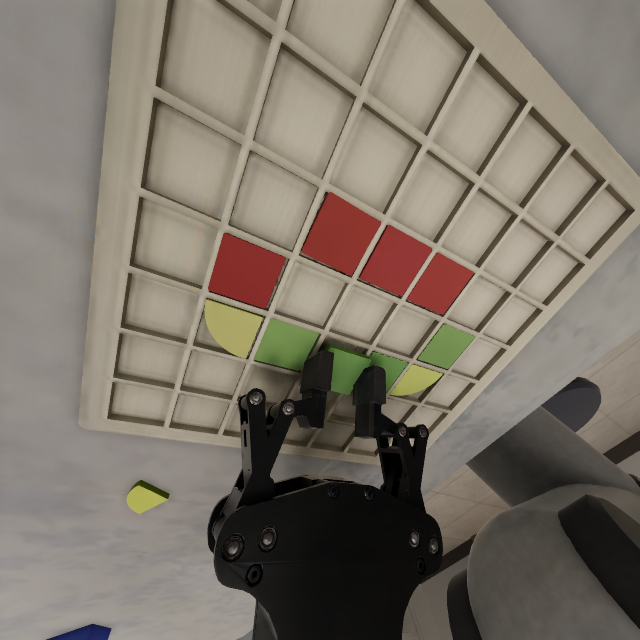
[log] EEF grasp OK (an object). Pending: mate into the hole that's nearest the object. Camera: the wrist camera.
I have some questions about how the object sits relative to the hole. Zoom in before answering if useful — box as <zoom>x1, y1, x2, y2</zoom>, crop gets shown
<zoom>280, 290, 400, 410</zoom>
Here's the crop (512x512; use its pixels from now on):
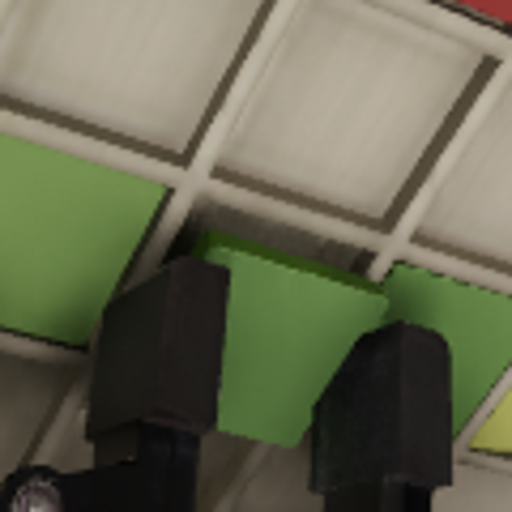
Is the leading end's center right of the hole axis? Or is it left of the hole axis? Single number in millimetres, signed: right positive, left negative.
-0.5
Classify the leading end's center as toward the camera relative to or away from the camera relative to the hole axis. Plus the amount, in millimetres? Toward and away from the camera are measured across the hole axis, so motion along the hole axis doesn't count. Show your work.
Leading end at (249, 335), hole at (242, 306)
Gap along the axis ≈ 3.5 mm
Pushed straight in, it lands at (242, 317)
Its miss has a component of 10.0 px away from the camera
Scale that way ≈ 5.9 px/mm
Offset = 10.0 / 5.9 = 1.7 mm
Final answer: away, 1.7 mm
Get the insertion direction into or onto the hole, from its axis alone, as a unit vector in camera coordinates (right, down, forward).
[-0.17, -0.48, 0.86]
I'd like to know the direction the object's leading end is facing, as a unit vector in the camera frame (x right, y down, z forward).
[-0.17, -0.47, 0.87]
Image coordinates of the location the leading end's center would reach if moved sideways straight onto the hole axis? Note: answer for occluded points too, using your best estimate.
(249, 324)
